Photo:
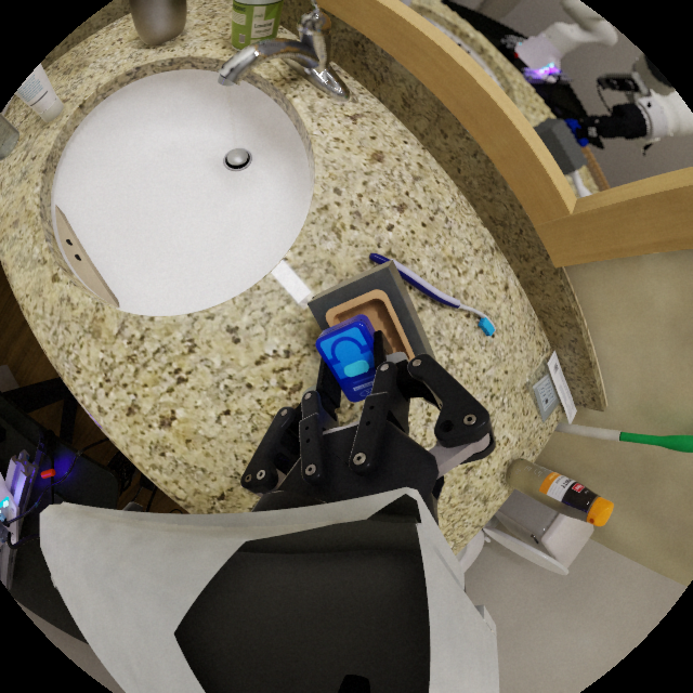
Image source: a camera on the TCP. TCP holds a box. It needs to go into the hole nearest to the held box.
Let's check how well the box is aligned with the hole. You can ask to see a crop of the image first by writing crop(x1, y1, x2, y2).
crop(260, 270, 440, 450)
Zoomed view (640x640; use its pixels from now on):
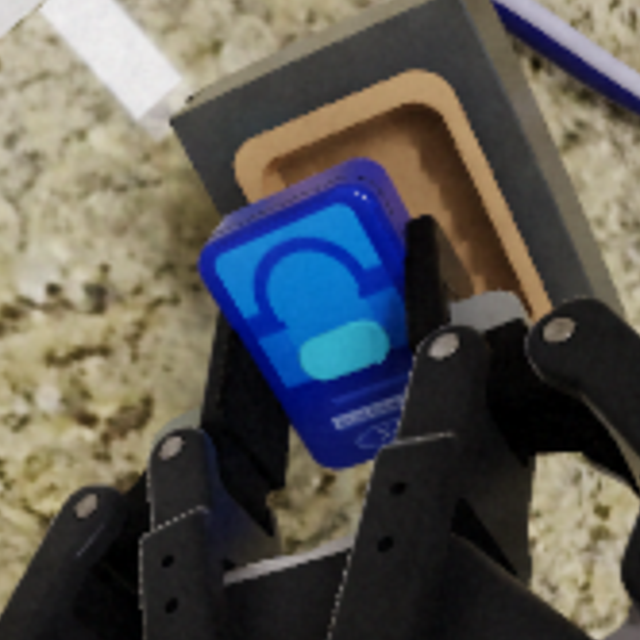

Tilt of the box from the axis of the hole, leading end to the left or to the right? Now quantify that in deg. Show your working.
Leading end at x=355, y=299
10 mm back along its center line: x=347, y=321
If it were straight, that would be at x=344, y=322
The difference has a component of 2.3 px to the right
At about 5.07 px/mm, that's 2.3 / 5.07 = 0.5 mm
Its rear end leans asin(0.5 / 10) = 3° that way, so its leading end points to the left
Answer: Left, 3°

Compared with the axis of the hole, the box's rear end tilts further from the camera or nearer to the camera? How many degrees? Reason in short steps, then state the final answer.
If it were straight, the box would be seen about 30° from end-on
It's seen about 28° from end-on
Its rear end leans 30 - 28 = 2° nearer to the camera, so its leading end points further from the camera
Answer: Nearer, 2°

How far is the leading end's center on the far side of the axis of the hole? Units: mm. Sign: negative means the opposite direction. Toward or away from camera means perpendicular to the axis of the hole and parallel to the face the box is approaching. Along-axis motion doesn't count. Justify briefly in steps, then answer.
Leading end at x=355, y=299, hole at x=400, y=254
Gap along the axis ≈ 16.6 mm
Pushed straight in, it lands at x=370, y=264
Its miss has a component of 21.2 px further from the camera
Scale that way ≈ 4.05 px/mm
Offset = 21.2 / 4.05 = 5.2 mm
Answer: 5.2

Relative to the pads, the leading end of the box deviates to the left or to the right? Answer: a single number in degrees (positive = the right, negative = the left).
2
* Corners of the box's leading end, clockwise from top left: x=211, y=220, x=375, y=145, x=495, y=375, x=337, y=431
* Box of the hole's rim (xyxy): [250, 92, 545, 393]
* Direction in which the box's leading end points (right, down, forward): [0.19, -0.43, 0.88]
